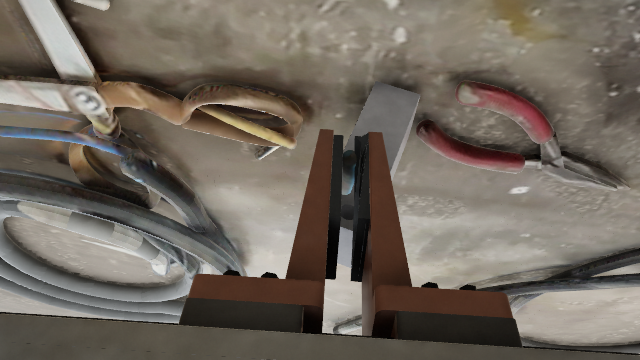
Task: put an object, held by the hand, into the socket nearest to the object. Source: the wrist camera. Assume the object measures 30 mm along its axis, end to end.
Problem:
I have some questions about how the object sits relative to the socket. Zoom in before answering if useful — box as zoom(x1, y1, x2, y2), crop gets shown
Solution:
zoom(250, 110, 400, 260)
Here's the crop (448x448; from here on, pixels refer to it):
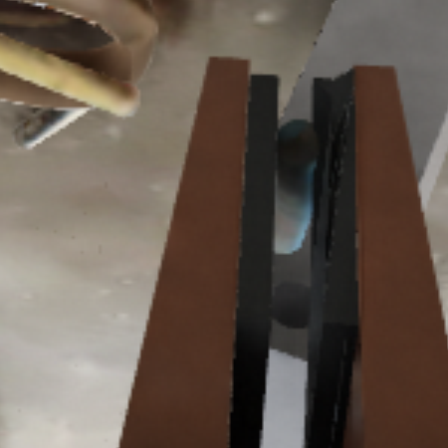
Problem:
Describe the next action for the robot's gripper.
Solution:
Swing the object's rear end 12 degrees further from the camera, pivoting on its leading end. Move the object 2 mm to the right and 5 mm nearer to the camera. Then guide it straight in.
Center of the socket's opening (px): (294, 305)
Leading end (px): (283, 239)
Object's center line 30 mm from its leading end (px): (299, 134)
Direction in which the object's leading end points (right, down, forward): [-0.01, 0.38, 0.93]
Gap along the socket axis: 6 mm
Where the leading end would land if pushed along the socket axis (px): (279, 264)
